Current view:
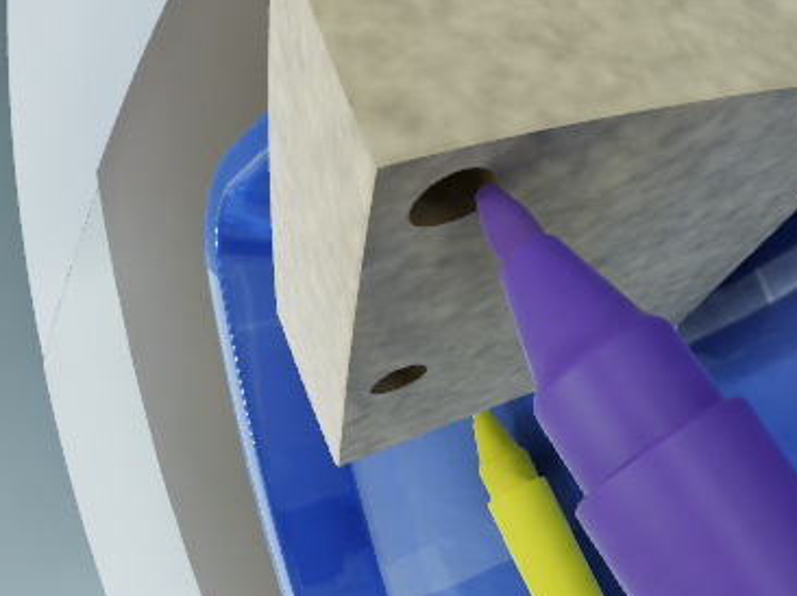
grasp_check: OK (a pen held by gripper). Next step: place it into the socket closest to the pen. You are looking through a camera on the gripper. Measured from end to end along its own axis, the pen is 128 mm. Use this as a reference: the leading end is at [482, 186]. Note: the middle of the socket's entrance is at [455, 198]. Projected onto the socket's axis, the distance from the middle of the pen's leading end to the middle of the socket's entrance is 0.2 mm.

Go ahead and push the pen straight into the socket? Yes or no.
No. Tilt the pen's tail end 7 degrees left and 5 degrees away from the camera, pivoting on its leading end. Shift the pen 3 mm left. Then slide it straight in.
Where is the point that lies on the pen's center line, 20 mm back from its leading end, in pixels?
[608, 372]
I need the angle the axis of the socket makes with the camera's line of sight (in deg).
63
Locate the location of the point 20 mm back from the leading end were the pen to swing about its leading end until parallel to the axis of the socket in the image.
[583, 392]
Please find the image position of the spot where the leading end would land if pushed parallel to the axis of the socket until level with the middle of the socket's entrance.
[481, 184]
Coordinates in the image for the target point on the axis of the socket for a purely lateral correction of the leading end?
[455, 200]
